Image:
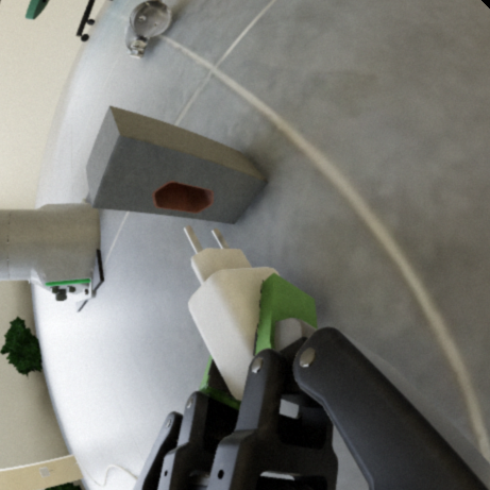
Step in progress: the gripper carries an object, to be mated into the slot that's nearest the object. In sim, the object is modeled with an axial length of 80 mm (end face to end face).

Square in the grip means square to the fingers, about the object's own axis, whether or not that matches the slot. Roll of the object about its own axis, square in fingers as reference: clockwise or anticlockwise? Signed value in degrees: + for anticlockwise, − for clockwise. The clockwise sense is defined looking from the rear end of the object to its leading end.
0
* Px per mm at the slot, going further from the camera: 1.4
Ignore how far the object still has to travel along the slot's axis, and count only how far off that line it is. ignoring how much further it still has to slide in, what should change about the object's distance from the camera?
make it closer
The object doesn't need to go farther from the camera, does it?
No, it doesn't.
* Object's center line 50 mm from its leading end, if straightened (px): (251, 315)
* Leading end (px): (201, 229)
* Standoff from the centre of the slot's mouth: 12 mm
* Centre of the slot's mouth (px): (185, 198)
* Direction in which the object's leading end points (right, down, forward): [-0.46, -0.81, 0.37]
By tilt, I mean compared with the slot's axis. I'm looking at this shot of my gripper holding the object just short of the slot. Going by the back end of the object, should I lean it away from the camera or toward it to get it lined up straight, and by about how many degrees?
Toward the camera, 3°
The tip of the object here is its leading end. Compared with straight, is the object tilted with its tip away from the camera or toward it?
It's tilted with its tip toward the camera.
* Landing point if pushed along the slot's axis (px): (193, 214)
